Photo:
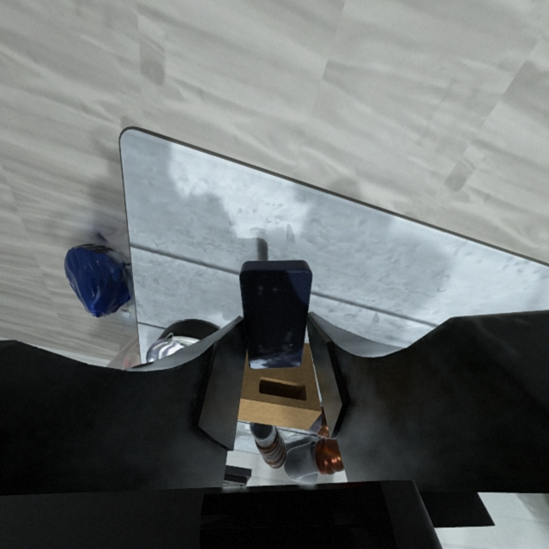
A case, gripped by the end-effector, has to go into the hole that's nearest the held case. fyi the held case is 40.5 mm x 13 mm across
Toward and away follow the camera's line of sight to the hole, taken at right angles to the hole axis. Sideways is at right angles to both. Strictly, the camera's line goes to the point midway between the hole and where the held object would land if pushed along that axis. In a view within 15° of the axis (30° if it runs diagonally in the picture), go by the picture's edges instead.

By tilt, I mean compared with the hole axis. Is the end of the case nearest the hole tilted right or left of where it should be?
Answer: right
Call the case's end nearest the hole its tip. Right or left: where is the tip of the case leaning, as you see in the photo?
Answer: right
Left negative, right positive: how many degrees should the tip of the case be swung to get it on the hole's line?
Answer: -14°
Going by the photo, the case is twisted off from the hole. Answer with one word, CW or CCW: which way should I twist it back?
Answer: CW
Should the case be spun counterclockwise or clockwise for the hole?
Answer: Clockwise
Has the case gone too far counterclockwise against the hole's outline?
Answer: Yes
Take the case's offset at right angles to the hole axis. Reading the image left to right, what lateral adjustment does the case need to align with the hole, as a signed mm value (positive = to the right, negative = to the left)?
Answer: +15 mm
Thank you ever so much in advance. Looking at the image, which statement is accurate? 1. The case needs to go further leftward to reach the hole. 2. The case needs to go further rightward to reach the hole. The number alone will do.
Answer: 2
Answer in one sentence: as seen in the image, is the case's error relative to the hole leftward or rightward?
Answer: Its error is leftward.
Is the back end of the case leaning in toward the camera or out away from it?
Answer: toward
